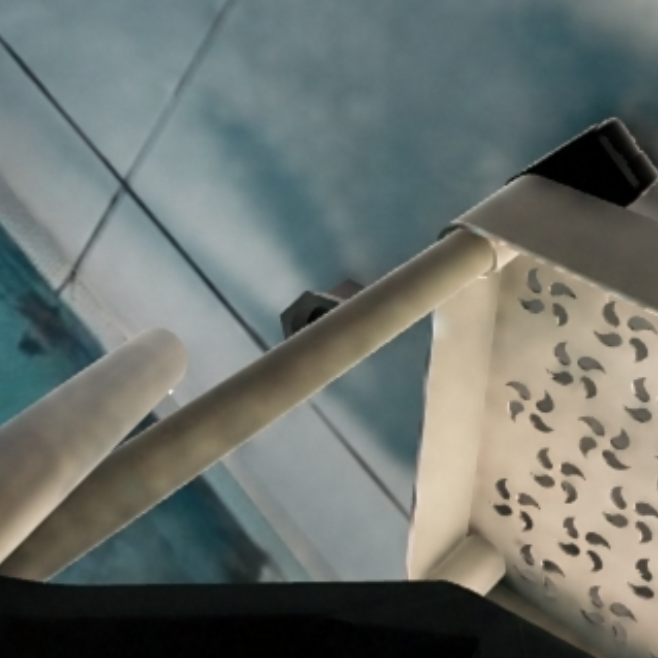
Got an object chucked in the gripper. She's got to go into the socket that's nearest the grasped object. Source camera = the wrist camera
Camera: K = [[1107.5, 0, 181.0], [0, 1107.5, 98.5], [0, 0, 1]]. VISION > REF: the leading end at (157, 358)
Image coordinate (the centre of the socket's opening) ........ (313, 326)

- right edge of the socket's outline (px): (335, 326)
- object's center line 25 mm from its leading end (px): (132, 378)
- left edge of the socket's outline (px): (291, 326)
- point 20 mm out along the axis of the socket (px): (303, 327)
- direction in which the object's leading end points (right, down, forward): [0.20, 0.05, 0.98]
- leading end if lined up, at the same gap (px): (192, 332)
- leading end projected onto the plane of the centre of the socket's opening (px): (289, 343)
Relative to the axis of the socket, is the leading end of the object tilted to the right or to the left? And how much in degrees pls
6° left
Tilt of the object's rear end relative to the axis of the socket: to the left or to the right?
right
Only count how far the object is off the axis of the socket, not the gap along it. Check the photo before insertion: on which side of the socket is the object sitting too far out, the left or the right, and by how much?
The left, 9.3 mm
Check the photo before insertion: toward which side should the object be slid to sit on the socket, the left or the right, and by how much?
The right, 9.3 mm
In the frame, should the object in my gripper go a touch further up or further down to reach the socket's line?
up
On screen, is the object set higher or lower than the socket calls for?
lower
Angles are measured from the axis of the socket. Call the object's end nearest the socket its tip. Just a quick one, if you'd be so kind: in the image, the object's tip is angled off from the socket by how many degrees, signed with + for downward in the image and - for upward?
-8°
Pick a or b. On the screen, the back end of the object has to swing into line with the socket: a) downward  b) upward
b
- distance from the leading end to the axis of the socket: 11.3 mm
